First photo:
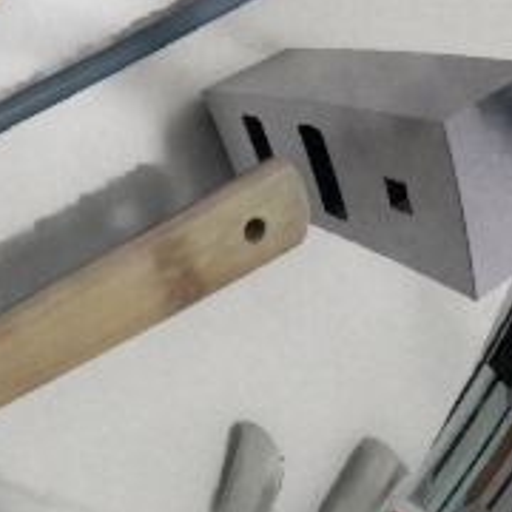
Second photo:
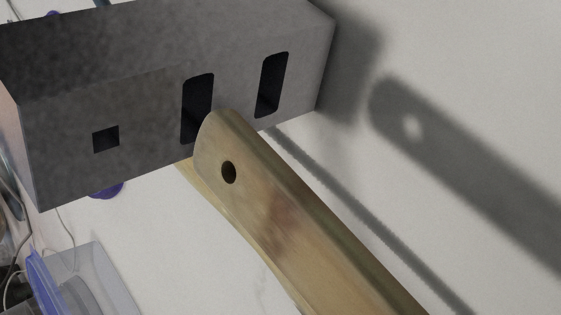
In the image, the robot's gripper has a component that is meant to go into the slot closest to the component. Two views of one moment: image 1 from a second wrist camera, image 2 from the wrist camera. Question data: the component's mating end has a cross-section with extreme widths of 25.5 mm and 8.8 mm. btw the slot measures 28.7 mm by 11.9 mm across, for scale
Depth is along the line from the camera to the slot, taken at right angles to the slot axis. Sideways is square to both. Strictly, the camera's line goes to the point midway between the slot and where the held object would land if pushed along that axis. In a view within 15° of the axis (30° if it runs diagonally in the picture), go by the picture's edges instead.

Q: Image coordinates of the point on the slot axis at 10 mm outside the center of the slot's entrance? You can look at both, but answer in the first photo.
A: (297, 187)
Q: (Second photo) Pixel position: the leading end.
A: (205, 133)
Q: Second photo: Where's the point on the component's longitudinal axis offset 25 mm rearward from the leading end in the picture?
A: (250, 182)
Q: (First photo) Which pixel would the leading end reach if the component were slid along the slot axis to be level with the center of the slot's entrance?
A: (331, 174)
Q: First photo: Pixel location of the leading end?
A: (300, 191)
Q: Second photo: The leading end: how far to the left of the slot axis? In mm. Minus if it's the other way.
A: 3.1
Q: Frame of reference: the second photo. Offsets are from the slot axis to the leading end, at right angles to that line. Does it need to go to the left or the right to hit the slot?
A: right
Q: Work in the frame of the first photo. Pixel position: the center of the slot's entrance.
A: (323, 172)
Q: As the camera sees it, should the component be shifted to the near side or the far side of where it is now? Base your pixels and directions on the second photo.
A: the far side
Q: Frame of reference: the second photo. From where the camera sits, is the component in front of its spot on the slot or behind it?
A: in front
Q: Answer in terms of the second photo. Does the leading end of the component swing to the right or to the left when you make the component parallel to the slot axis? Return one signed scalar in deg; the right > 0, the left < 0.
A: -0.7
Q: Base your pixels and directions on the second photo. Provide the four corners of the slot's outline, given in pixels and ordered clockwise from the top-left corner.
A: (183, 79), (214, 70), (208, 136), (179, 147)
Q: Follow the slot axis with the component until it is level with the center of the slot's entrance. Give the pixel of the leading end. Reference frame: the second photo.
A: (187, 113)
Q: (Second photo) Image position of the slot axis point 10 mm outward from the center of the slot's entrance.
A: (212, 127)
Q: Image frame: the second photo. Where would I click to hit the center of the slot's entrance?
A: (196, 110)
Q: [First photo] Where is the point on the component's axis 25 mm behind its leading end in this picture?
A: (228, 232)
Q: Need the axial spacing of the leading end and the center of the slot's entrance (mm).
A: 11.5 mm
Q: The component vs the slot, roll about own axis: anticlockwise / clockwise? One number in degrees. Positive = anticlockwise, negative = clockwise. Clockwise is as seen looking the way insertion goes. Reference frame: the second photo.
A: -12.6
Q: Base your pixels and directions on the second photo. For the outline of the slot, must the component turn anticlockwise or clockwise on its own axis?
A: anticlockwise
